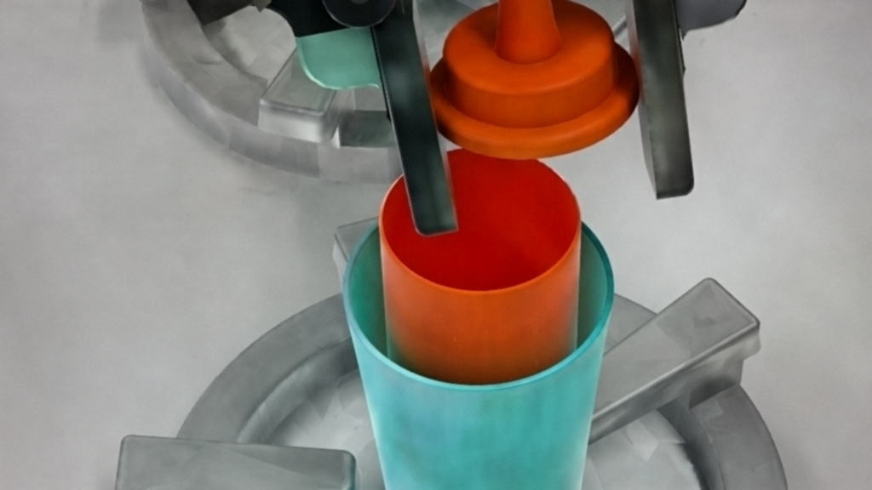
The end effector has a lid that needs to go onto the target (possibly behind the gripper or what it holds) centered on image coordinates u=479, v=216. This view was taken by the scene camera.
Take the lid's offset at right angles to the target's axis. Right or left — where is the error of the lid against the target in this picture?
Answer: Right
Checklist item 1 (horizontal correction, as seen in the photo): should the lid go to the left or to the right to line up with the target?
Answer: Left
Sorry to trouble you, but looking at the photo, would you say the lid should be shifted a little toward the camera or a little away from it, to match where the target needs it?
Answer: toward
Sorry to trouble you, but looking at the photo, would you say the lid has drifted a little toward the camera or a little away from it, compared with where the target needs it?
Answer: away
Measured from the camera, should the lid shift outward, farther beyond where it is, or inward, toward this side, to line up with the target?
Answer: Inward
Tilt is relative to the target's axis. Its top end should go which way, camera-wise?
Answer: Toward the camera.
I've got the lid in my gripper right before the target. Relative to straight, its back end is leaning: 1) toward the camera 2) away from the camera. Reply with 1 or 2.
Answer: 2
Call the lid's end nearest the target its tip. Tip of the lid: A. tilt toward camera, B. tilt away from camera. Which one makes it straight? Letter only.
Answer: B
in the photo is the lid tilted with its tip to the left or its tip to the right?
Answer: right
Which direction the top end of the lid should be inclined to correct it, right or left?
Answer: It should be inclined to the right.
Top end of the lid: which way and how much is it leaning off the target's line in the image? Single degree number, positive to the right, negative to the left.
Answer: -3°
